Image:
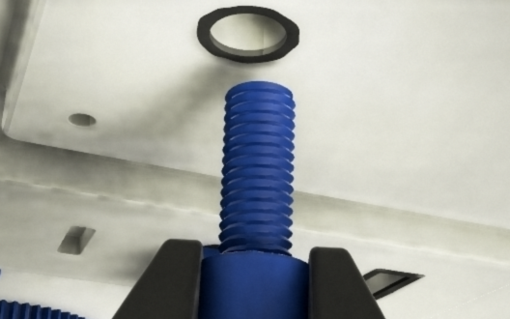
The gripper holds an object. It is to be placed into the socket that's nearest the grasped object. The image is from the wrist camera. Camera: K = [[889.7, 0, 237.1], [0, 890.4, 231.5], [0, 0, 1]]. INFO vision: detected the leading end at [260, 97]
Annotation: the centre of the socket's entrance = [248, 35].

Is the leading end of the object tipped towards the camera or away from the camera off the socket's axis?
Towards
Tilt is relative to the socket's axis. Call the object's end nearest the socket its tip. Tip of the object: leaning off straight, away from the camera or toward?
Toward
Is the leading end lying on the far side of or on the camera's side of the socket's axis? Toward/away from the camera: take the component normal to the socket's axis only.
Far side
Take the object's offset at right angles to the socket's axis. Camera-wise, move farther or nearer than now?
Nearer
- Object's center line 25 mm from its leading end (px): [253, 308]
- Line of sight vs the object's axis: 64 degrees
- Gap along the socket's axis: 5.8 mm
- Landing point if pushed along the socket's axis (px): [261, 53]
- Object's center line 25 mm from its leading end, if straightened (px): [254, 305]
